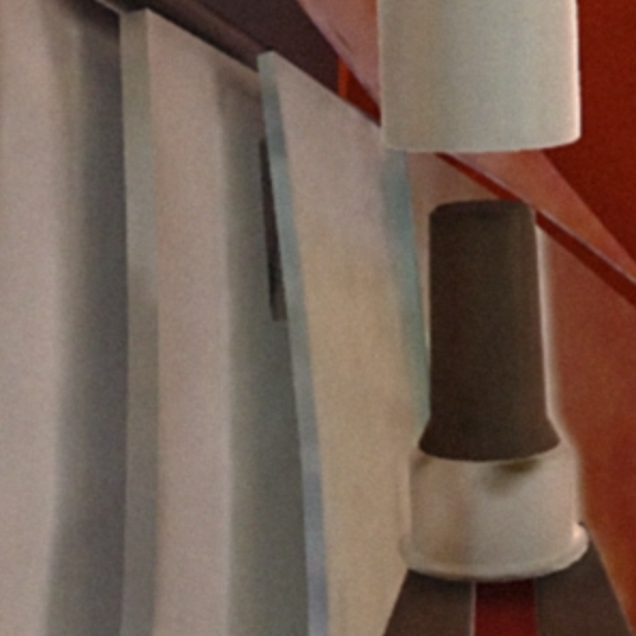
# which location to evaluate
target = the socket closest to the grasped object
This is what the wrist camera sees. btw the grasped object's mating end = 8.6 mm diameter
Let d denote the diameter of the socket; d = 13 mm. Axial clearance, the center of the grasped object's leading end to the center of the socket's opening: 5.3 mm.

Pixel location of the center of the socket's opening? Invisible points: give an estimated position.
[481, 140]

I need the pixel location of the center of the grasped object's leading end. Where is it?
[481, 205]

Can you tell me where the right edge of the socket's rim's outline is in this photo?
[567, 136]

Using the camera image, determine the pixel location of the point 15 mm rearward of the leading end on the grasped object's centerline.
[487, 395]

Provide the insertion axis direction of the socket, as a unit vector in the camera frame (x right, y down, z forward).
[-0.04, -0.99, -0.12]

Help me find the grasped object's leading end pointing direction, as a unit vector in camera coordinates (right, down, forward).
[-0.03, -0.99, -0.12]

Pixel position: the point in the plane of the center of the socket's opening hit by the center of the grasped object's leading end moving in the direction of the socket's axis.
[478, 137]

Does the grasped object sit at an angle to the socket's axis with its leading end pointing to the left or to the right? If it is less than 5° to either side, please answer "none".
none
